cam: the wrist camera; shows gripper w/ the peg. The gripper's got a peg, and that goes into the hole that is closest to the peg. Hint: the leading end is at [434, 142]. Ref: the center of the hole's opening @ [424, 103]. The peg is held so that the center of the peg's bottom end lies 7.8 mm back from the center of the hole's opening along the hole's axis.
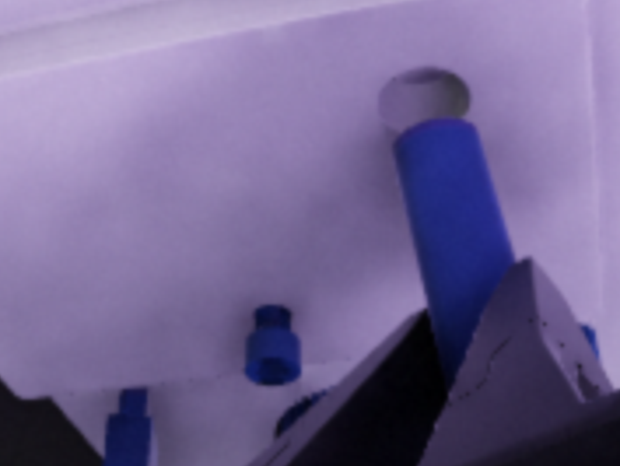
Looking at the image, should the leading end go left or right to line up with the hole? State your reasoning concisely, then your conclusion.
Leading end at [434, 142], hole at [424, 103]
Gap along the axis ≈ 7.8 mm
Pushed straight in, it lands at [430, 111]
Its miss has a component of 5.8 px right
Scale that way ≈ 5.53 px/mm
Offset = 5.8 / 5.53 = 1.0 mm
Answer: Left
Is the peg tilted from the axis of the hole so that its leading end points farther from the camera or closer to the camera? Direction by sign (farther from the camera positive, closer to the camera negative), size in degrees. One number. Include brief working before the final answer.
If it were straight, the peg would be seen about 47° from end-on
It's seen about 57° from end-on
Its back end leans 57 - 47 = 10° farther from the camera, so its leading end points closer to the camera
Answer: -10
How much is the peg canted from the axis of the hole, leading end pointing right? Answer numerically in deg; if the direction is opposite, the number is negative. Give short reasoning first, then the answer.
Leading end at [434, 142]
30 mm back along its center line: [474, 292]
If it were straight, that would be at [451, 279]
The difference has a component of 20.7 px right
At about 6.22 px/mm, that's 20.7 / 6.22 = 3.3 mm
Its back end leans asin(3.3 / 30) = 6° that way, so its leading end points left
Answer: -6
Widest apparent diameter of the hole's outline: 93 px
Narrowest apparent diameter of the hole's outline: 66 px
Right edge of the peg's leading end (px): [478, 132]
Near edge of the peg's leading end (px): [432, 116]
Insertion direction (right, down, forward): [-0.06, -0.72, 0.69]
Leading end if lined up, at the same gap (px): [427, 134]
